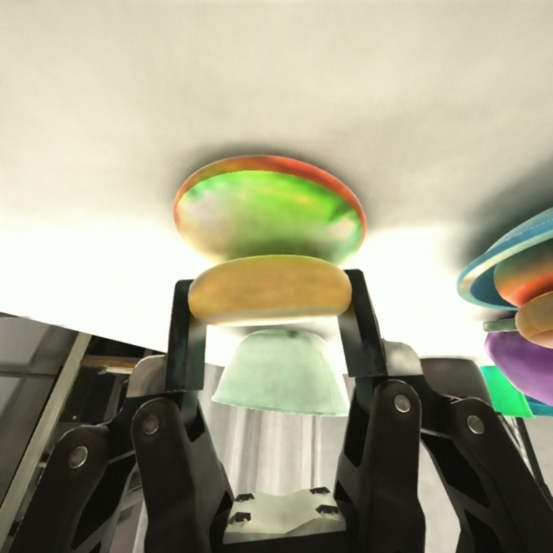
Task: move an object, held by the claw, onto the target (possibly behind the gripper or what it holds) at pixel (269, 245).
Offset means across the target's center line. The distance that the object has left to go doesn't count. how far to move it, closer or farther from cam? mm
closer, 6.4 mm

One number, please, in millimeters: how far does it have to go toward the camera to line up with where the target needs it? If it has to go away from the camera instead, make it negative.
+6.4 mm

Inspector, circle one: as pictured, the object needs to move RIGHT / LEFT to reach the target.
Left

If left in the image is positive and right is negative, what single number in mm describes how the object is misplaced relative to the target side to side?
-1.5 mm

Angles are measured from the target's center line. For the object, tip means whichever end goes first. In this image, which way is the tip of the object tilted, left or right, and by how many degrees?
Left, 9 degrees

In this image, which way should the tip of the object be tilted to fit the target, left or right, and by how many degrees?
Right, 9 degrees

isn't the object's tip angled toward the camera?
yes
